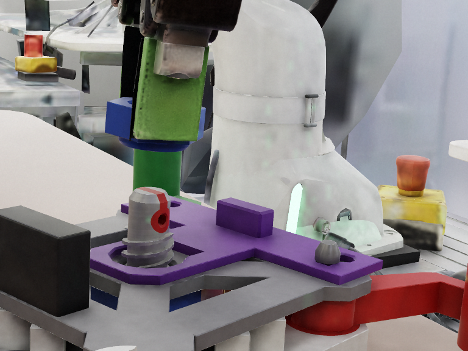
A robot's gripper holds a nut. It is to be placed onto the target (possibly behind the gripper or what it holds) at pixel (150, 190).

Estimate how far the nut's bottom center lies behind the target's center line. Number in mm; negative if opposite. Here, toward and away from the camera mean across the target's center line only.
9.2
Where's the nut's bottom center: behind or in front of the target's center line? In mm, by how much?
behind, 9.2 mm
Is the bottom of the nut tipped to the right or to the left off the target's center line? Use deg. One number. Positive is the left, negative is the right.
3
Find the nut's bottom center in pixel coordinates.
(153,145)
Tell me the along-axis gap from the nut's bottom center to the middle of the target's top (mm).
16.0 mm
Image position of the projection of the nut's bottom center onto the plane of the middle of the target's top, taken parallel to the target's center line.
(152,184)
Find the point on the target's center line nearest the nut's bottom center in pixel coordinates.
(151,149)
